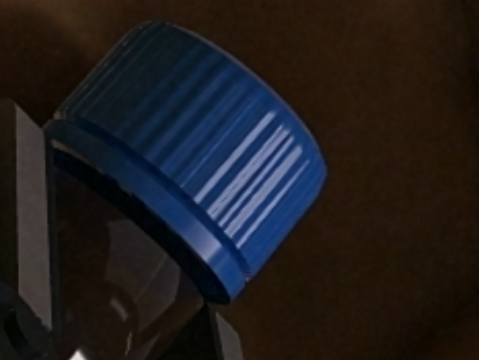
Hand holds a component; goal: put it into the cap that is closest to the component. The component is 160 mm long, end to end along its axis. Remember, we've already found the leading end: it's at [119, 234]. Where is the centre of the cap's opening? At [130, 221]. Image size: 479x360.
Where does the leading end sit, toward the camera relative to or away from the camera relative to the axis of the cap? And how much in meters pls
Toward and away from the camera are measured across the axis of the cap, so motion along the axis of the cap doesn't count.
toward, 0.0003 m
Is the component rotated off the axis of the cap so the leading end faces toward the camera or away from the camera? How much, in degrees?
0°
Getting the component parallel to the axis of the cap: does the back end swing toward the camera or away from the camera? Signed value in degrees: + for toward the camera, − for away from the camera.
0
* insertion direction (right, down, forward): [0.64, -0.74, 0.20]
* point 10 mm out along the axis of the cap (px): [75, 286]
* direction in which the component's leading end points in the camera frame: [0.65, -0.74, 0.20]
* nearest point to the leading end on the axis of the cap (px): [119, 234]
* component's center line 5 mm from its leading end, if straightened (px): [91, 266]
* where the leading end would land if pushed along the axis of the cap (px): [131, 220]
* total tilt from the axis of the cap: 0°
